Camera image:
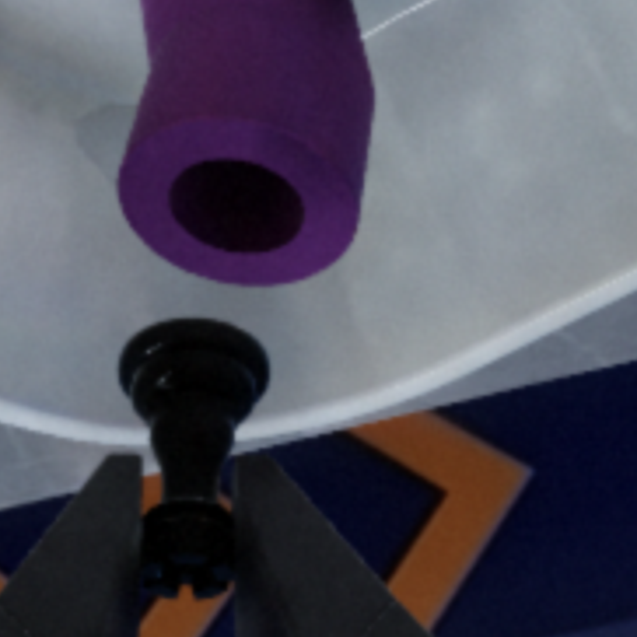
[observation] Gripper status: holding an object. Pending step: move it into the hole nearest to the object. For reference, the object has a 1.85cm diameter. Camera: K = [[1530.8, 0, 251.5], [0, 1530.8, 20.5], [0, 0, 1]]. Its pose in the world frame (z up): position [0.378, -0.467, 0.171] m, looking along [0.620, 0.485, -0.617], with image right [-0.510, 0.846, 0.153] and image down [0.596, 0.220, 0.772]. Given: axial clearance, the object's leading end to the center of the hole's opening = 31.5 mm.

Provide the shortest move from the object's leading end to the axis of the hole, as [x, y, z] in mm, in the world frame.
[6.1, 3.4, 1.3]

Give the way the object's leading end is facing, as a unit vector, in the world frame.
[0.05, 0.21, -0.98]

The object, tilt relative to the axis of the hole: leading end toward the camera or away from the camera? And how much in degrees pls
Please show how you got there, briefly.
If it were straight, the object would be seen about 54° from end-on
It's seen about 55° from end-on
Its rear end leans 55 - 54 = 1° away from the camera, so its leading end points toward the camera
So: 1° toward

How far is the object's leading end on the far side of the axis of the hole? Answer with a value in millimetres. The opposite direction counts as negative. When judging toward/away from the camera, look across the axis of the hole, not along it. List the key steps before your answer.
Leading end at [194, 358], hole at [236, 207]
Gap along the axis ≈ 31.5 mm
Pushed straight in, it lands at [236, 172]
Its miss has a component of 34.0 px toward the camera
Scale that way ≈ 4.86 px/mm
Offset = 34.0 / 4.86 = 7.0 mm
So: -7.0

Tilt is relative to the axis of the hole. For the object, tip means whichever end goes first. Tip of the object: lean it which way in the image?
Right

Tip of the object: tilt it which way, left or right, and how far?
9° to the right

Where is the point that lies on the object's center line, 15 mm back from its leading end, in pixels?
[190, 468]

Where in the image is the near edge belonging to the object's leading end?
[204, 313]

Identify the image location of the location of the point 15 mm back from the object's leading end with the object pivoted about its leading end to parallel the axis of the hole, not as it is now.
[170, 464]
